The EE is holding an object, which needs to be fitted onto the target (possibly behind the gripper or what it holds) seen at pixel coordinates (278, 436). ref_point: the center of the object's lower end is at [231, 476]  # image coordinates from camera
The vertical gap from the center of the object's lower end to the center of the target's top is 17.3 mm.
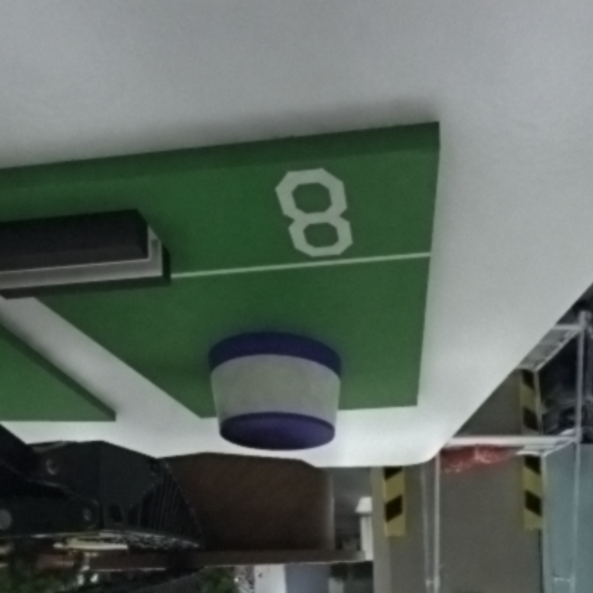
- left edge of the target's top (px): [219, 434]
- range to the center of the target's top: 25.4 cm
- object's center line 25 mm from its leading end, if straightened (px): [232, 521]
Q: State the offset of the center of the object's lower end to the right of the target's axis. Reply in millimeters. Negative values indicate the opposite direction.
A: -25.4
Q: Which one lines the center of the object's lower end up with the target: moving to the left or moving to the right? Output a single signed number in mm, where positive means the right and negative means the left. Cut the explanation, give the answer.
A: 25.4
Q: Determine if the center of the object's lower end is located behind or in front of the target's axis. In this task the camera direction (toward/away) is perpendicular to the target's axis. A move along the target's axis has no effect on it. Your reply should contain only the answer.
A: behind
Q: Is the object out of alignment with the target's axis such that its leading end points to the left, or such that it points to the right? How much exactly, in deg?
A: 0.5° left
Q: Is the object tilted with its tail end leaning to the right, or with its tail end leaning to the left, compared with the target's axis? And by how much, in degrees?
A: 0.5° right
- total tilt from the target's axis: 0.6°
